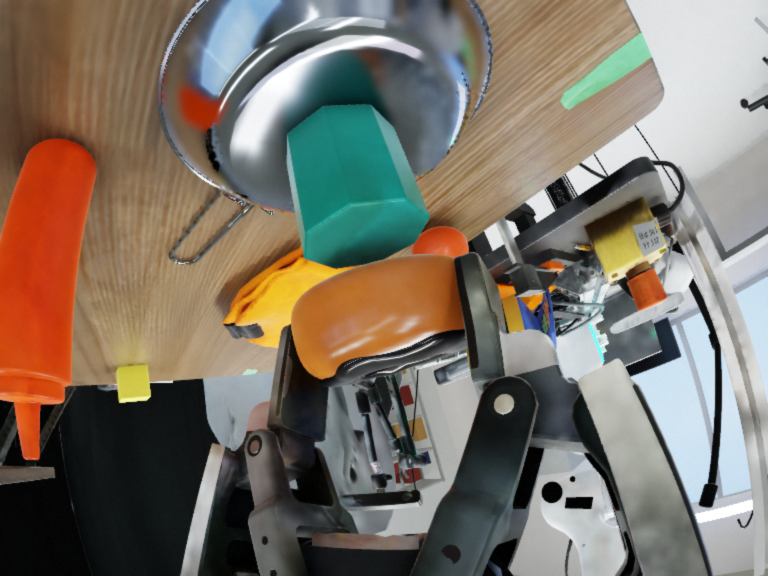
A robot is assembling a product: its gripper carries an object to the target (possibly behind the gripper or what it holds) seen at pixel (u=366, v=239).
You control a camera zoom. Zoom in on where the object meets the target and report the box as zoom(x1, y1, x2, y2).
zoom(250, 170, 490, 410)
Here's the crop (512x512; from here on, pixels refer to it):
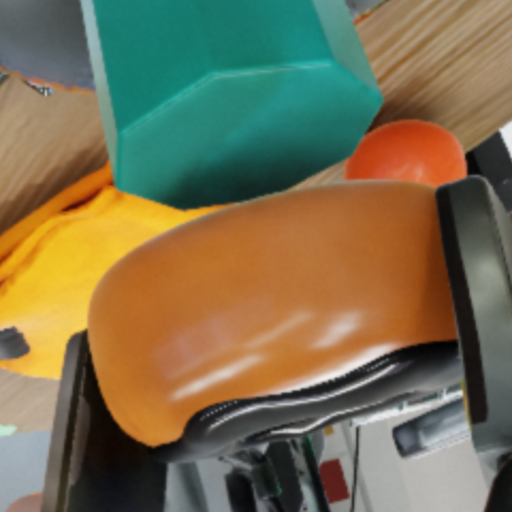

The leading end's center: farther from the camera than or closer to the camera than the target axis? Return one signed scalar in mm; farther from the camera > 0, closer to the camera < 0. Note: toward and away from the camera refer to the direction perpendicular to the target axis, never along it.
15

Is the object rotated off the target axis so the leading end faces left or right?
Right

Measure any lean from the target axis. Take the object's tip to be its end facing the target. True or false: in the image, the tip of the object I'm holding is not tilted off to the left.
True

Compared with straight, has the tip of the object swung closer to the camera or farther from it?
closer

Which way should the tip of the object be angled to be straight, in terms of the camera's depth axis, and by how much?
Away from the camera, 5°
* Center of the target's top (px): (247, 147)
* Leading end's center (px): (270, 245)
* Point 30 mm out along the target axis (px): (306, 350)
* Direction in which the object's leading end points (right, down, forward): [-0.24, -0.94, 0.25]
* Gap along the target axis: 10 mm
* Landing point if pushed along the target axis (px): (255, 190)
